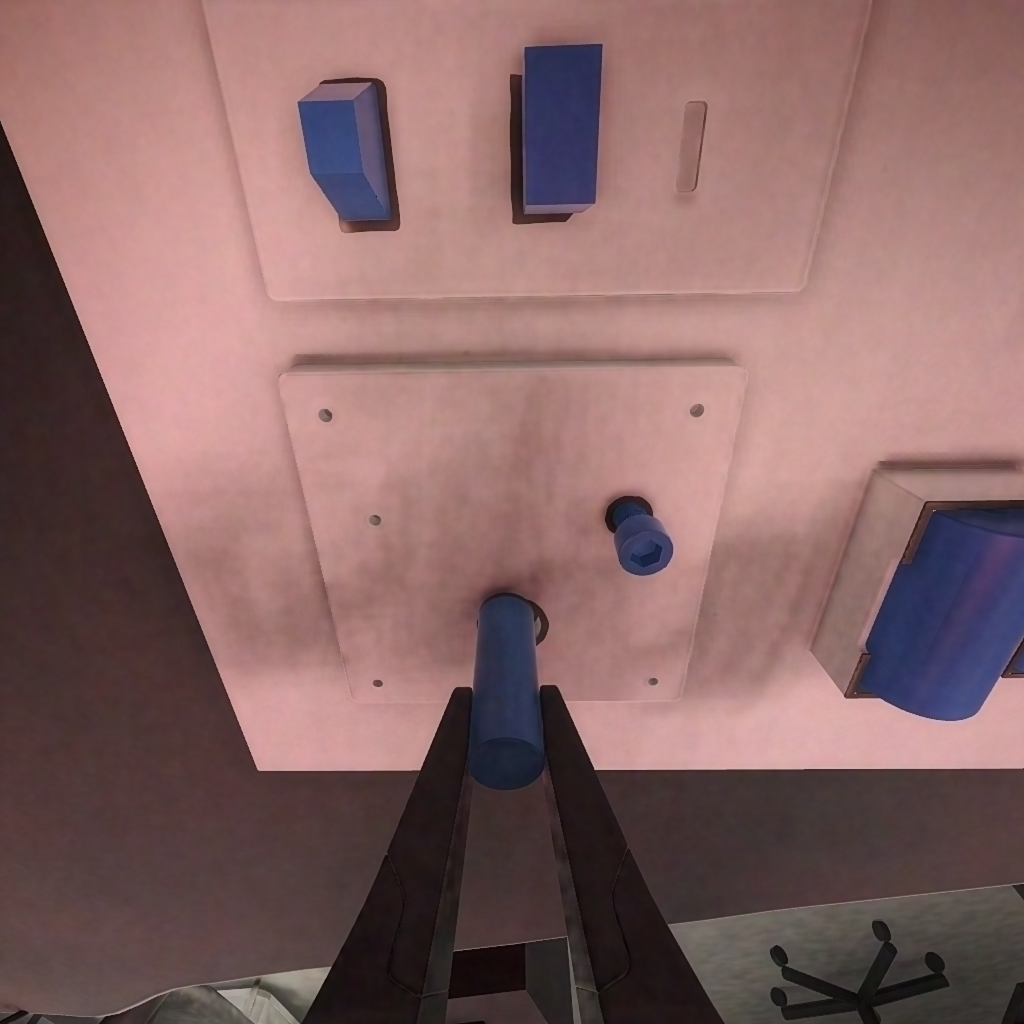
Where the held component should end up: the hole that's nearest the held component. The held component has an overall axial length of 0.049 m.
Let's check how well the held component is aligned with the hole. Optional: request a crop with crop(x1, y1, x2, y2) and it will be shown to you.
crop(360, 500, 660, 800)
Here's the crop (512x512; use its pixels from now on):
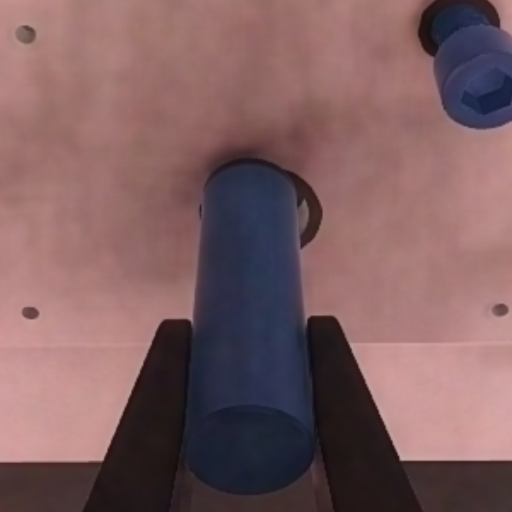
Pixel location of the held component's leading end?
[249, 194]
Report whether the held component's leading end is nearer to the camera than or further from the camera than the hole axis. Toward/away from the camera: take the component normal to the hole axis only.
Nearer
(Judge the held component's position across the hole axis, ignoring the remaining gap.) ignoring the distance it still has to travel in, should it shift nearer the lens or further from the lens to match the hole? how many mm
further from the lens, 6.8 mm
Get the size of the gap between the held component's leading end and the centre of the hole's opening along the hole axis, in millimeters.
2.5 mm
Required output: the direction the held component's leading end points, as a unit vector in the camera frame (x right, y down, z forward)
[-0.01, -0.44, 0.90]
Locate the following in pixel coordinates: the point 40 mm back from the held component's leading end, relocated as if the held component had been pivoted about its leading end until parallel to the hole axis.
[243, 393]
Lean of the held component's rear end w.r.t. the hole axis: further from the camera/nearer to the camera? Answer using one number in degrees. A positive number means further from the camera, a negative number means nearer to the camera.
-1
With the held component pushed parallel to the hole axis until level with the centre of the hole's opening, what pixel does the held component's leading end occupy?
[249, 185]
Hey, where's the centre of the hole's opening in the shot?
[261, 215]
